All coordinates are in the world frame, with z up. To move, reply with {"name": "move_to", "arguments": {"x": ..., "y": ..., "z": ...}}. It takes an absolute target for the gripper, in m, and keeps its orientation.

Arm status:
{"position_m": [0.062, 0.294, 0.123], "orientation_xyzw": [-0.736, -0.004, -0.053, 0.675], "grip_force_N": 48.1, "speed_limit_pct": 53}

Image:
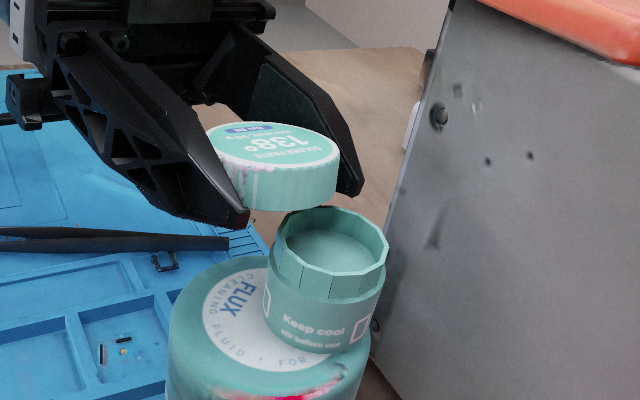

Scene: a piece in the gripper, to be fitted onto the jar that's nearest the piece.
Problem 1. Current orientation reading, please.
[-0.736, -0.004, -0.053, 0.675]
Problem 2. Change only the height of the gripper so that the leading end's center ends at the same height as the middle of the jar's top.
{"name": "move_to", "arguments": {"x": 0.062, "y": 0.294, "z": 0.111}}
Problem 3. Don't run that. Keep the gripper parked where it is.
{"name": "move_to", "arguments": {"x": 0.062, "y": 0.294, "z": 0.123}}
